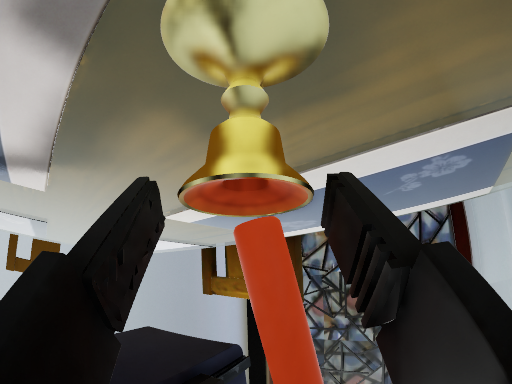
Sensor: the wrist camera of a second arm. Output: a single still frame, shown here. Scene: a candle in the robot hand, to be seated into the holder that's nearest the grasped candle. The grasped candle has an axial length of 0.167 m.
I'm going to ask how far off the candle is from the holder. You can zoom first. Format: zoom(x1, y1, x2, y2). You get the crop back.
zoom(80, 74, 390, 384)
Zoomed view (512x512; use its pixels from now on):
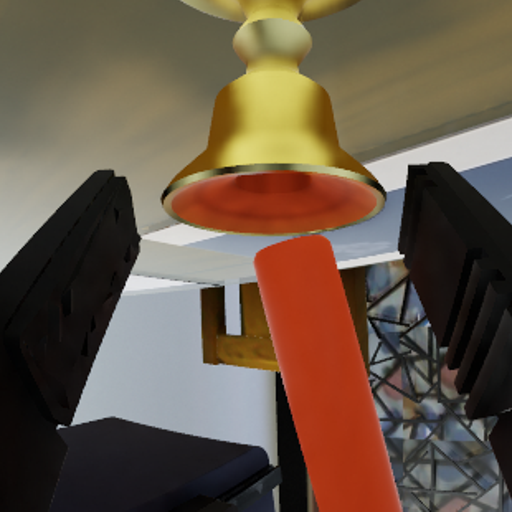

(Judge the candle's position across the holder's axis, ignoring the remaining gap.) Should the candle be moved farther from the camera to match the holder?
Yes

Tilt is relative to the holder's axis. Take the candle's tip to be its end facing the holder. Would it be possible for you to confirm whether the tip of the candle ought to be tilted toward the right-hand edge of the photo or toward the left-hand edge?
It ought to be tilted toward the right-hand edge.

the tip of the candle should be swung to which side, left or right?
right
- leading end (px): [290, 246]
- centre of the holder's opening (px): [274, 211]
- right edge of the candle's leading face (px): [329, 237]
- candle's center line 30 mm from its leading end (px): [343, 447]
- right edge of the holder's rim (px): [371, 209]
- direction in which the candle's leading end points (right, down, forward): [-0.25, -0.92, 0.31]
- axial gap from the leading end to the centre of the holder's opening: 6 mm
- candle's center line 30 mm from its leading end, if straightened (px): [296, 454]
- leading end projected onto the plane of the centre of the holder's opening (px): [289, 204]
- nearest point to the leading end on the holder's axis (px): [274, 251]
